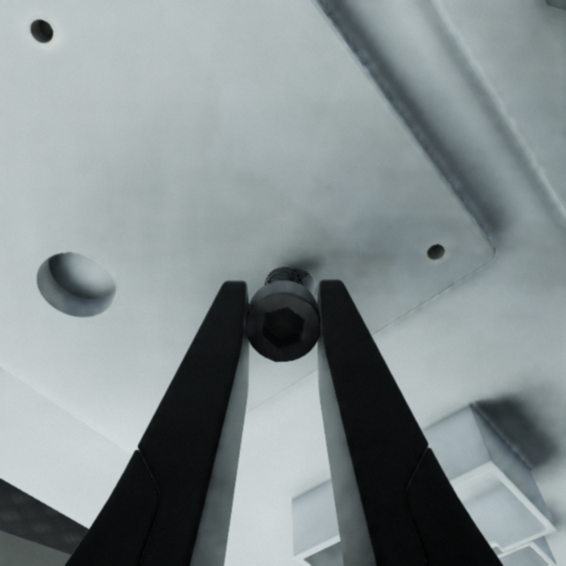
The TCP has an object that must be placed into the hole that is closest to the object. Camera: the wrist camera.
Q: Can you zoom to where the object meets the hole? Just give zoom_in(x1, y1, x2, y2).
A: zoom_in(150, 190, 380, 420)
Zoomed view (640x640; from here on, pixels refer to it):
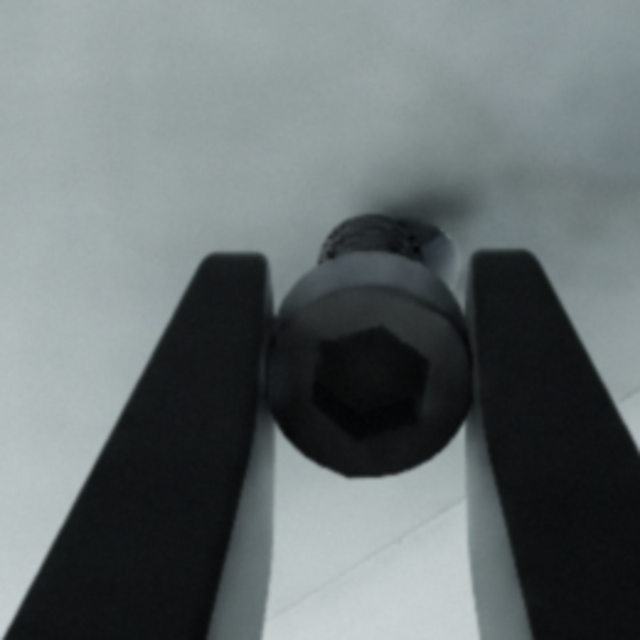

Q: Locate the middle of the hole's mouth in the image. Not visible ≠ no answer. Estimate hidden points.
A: x=404, y=267

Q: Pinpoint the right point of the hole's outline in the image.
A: x=459, y=264

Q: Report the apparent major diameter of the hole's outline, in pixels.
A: 109 px

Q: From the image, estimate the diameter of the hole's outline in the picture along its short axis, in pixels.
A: 91 px

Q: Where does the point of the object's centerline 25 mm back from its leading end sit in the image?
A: x=369, y=367

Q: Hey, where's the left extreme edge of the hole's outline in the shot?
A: x=349, y=269

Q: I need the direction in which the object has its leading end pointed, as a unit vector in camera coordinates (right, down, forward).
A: [0.00, -0.26, 0.97]

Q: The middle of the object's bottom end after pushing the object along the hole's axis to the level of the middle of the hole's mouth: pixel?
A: x=370, y=243

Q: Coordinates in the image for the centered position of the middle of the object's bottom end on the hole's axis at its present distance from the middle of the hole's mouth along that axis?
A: x=405, y=287

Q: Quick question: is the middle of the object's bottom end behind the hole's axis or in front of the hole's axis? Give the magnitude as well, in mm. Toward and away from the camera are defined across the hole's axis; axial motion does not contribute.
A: In front, 2.5 mm

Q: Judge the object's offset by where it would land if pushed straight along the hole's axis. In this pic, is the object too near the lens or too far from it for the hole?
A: Too near

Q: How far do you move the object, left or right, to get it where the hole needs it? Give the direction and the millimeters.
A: 2.6 mm right

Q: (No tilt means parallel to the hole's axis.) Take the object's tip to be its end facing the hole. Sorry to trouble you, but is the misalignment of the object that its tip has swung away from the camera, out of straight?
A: Yes
